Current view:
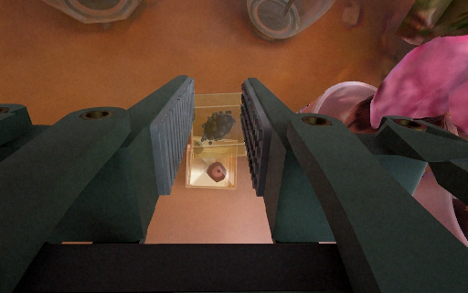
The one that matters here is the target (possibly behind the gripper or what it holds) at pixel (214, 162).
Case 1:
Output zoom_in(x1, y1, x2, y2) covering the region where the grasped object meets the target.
zoom_in(140, 30, 320, 210)
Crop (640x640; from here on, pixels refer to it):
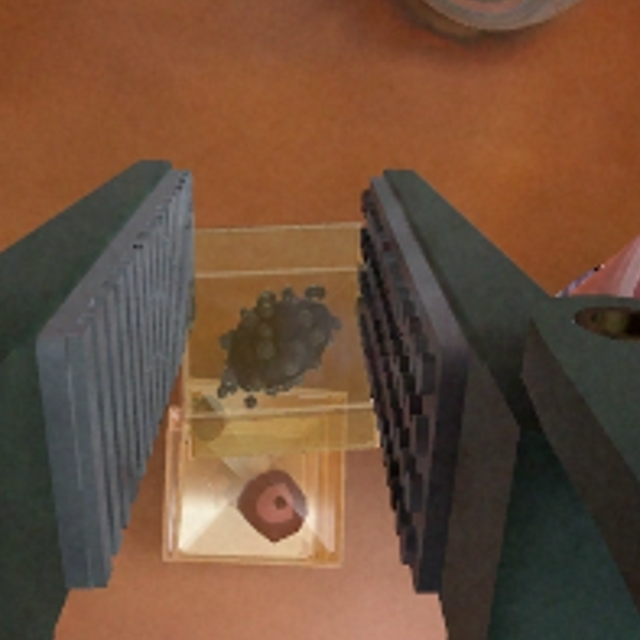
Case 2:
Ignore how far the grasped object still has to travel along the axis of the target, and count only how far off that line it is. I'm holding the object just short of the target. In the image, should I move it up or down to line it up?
down
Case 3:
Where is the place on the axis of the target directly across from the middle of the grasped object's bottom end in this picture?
[282, 457]
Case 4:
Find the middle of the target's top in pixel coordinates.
[264, 472]
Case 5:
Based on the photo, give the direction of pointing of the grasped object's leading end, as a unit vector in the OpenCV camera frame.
[-0.06, 0.34, 0.94]
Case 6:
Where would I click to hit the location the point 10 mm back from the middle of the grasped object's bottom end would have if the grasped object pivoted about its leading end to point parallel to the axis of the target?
[291, 341]
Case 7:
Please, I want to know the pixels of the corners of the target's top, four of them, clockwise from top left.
[184, 375], [348, 390], [343, 568], [171, 561]
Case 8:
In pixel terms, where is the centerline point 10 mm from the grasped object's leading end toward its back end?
[278, 332]
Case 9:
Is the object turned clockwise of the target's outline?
No.
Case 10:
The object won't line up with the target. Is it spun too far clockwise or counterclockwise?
It's spun 6° too far counterclockwise.
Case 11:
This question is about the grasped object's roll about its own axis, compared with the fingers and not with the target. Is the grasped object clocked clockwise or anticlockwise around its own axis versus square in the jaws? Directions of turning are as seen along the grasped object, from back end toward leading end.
Anticlockwise
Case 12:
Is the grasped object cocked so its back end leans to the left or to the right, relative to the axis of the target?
Left
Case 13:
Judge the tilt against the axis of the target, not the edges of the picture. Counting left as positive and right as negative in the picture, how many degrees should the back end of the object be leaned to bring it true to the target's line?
-11°
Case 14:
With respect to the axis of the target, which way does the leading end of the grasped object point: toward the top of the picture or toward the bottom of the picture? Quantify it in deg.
Down, 8°
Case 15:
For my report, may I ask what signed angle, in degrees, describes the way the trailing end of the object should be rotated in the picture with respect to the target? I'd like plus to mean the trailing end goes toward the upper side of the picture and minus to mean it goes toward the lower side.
-8°
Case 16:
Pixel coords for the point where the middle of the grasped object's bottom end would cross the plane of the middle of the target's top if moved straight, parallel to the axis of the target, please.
[260, 384]
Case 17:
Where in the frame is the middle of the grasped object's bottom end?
[278, 359]
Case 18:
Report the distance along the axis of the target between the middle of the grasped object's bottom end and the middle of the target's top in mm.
Unclear from nearly end-on: probably 5 to 21 mm. A look from the side would settle it.
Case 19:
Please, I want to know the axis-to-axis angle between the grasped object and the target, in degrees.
14°
